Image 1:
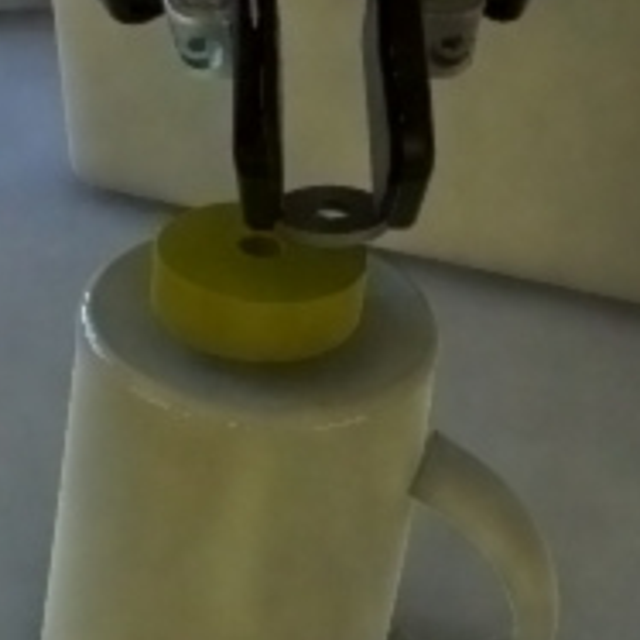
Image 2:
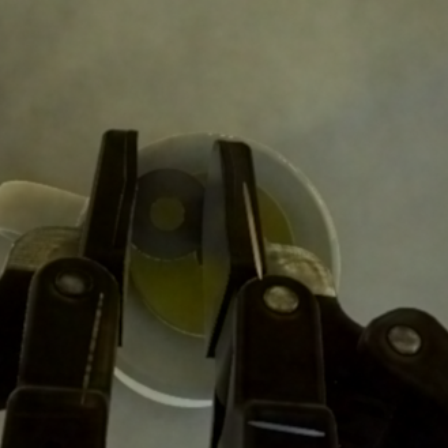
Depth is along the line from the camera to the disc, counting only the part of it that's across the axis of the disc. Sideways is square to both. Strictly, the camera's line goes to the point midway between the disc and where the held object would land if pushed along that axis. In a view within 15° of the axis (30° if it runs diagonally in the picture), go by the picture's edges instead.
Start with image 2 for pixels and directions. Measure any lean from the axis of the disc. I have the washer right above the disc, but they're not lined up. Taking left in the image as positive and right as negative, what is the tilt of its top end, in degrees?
-4.6°
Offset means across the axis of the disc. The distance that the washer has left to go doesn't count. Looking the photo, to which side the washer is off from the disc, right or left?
Left
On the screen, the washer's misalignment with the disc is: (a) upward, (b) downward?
(a) upward
